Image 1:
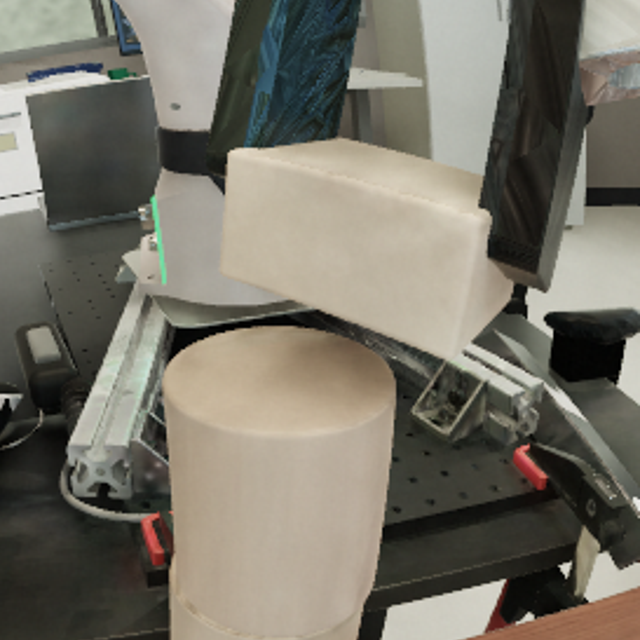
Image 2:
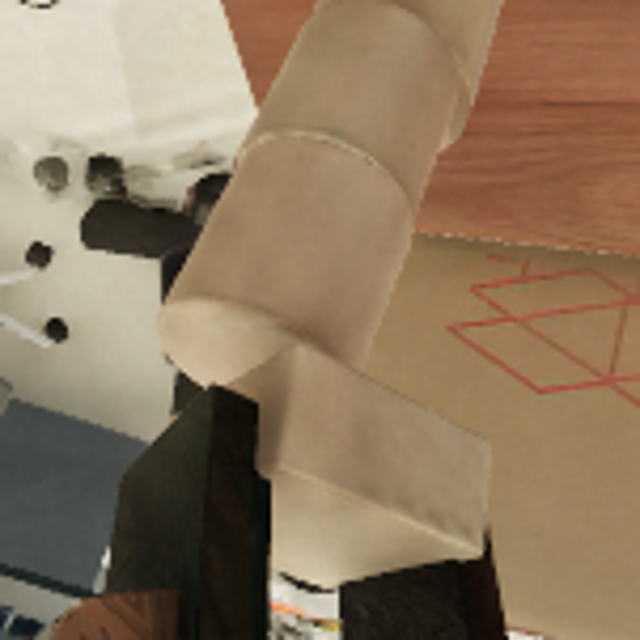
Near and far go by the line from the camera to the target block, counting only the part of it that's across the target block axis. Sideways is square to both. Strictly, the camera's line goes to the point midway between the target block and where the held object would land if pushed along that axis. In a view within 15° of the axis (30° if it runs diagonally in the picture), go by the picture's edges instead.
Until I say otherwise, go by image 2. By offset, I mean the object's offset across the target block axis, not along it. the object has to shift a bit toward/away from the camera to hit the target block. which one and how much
away, 8.2 mm
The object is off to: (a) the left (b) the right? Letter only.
b
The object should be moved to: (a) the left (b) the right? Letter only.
a
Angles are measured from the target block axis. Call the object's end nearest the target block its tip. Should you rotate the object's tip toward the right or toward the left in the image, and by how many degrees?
Toward the right, 9°
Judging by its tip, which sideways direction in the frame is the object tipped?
Left
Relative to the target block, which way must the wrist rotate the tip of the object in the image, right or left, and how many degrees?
Right, 9 degrees
